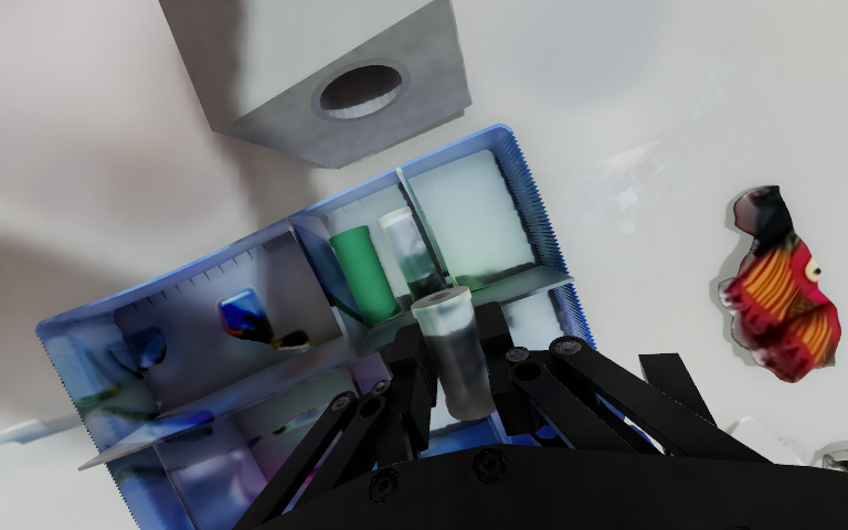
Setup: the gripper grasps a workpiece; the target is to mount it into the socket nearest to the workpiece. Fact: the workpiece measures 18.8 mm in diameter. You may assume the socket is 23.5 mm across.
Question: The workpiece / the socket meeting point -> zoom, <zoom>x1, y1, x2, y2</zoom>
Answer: <zoom>150, 10, 670, 530</zoom>
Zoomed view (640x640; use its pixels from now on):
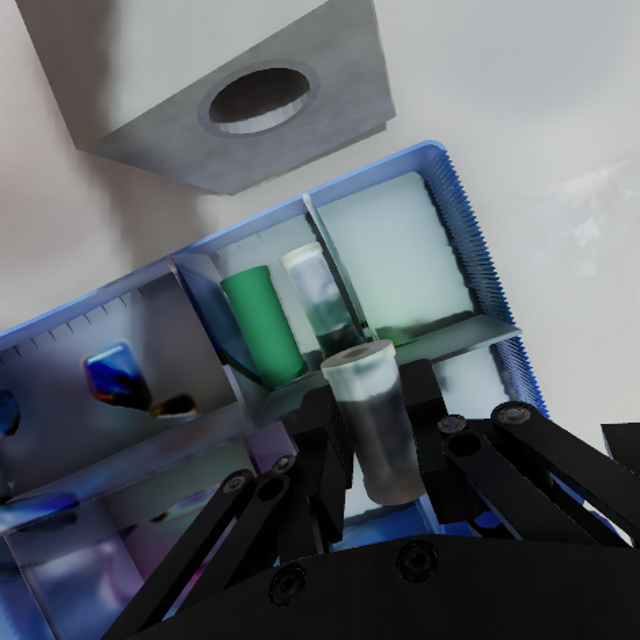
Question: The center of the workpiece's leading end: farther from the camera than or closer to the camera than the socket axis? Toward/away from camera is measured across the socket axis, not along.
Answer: farther
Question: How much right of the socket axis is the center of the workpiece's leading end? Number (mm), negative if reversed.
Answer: 0.7
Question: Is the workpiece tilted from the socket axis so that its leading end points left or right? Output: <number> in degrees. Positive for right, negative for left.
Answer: 1
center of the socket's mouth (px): [260, 104]
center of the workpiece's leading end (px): [355, 352]
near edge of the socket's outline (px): [248, 73]
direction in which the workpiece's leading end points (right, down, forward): [-0.34, -0.94, -0.07]
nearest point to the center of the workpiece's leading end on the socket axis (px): [354, 358]
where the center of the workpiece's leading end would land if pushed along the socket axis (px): [267, 115]
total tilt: 1°
